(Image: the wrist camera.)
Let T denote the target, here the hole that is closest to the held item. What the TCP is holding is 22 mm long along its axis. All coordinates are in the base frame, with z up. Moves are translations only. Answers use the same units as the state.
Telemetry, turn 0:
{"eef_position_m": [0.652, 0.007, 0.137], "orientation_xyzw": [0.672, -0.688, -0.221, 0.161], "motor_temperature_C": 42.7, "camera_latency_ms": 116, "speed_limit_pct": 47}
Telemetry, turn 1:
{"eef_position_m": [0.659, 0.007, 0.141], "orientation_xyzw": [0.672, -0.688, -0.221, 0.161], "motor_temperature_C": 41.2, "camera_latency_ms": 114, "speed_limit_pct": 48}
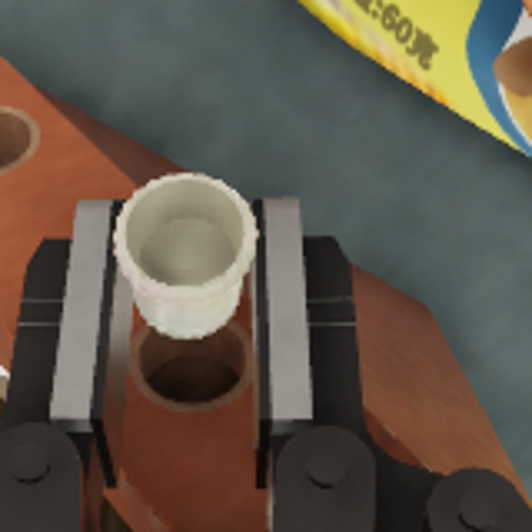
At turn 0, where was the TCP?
[0.652, 0.007, 0.137]
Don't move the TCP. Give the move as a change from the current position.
[0.000, 0.000, 0.000]
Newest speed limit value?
48%
